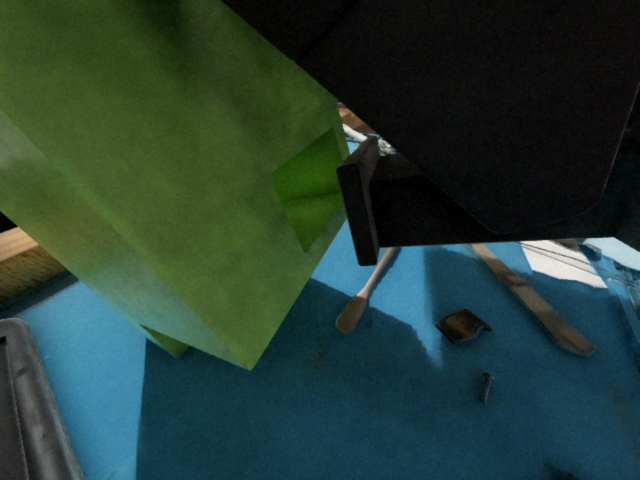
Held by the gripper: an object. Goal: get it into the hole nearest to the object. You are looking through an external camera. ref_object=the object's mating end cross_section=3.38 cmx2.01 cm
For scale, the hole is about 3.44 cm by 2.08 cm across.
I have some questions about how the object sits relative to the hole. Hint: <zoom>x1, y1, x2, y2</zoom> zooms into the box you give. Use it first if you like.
<zoom>180, 70, 470, 360</zoom>
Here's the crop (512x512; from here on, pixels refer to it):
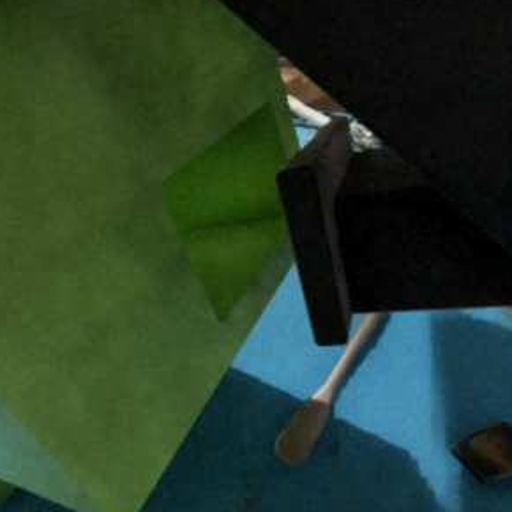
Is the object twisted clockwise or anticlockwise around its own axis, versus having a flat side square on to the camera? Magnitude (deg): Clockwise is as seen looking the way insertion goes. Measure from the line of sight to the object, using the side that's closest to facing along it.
Anticlockwise, 16°
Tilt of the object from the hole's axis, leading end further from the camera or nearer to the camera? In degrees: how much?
Nearer, 8°
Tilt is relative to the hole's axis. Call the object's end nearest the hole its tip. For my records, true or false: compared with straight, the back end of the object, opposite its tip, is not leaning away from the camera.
False
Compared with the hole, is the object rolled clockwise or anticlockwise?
Clockwise
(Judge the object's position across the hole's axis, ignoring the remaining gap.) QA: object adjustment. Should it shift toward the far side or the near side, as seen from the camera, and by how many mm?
Far side, 1.8 mm
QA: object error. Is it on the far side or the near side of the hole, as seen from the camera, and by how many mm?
Near side, 1.8 mm
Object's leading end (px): [321, 213]
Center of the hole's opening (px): [248, 200]
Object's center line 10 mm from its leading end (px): [401, 199]
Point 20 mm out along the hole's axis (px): [386, 174]
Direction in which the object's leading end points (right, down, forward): [-0.91, 0.08, 0.41]
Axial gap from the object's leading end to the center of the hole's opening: 11.7 mm
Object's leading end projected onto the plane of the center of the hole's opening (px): [246, 224]
